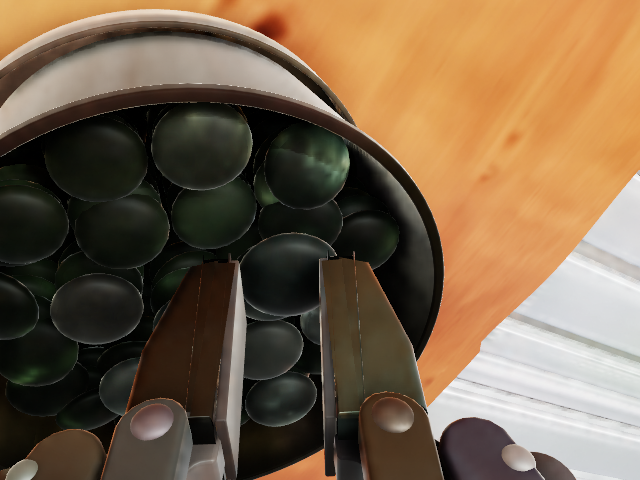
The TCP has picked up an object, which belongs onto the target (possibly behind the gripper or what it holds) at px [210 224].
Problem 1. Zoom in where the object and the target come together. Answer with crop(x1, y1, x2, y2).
crop(160, 90, 410, 340)
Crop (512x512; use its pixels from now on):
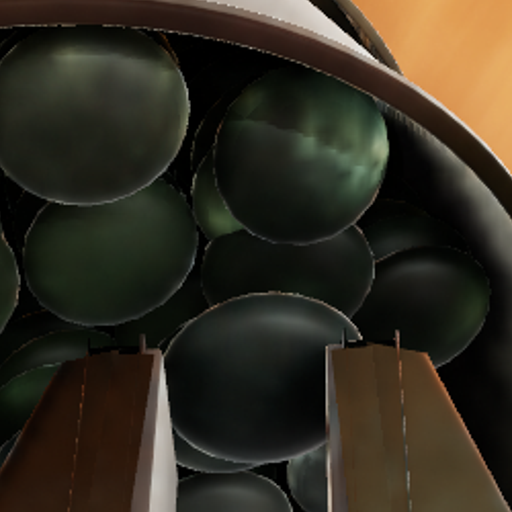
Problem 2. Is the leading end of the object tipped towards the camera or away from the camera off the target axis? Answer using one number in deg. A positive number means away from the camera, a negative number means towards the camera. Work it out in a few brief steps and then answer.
Leading end at [263, 368]
10 mm back along its center line: [275, 437]
If it were straight, that would be at [286, 434]
The difference has a component of 0.1 px away from the camera
At about 7.59 px/mm, that's 0.1 / 7.59 = 0.0 mm
Its back end leans asin(0.0 / 10) = 0° that way
So: 0
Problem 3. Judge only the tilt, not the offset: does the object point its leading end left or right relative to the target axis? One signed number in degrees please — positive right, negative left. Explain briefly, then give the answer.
Leading end at [263, 368]
10 mm back along its center line: [275, 437]
If it were straight, that would be at [286, 434]
The difference has a component of 11.0 px left
At about 10.59 px/mm, that's 11.0 / 10.59 = 1.0 mm
Its back end leans asin(1.0 / 10) = 6° that way, so its leading end points right
So: 6
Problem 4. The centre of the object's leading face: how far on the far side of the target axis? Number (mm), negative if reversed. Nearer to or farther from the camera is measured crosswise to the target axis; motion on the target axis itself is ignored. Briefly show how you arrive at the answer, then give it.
Leading end at [263, 368], target at [102, 274]
Gap along the axis ≈ 26.8 mm
Pushed straight on, it lands at [211, 220]
Its miss has a component of 23.2 px towards the camera
Scale that way ≈ 7.12 px/mm
Offset = 23.2 / 7.12 = 3.3 mm
So: -3.3
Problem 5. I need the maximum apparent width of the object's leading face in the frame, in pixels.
210
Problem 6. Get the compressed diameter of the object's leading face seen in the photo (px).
156
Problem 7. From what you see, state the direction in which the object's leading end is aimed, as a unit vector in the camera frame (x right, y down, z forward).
[-0.15, -0.62, 0.77]
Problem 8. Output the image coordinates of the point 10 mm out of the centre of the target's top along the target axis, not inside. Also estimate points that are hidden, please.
[114, 328]
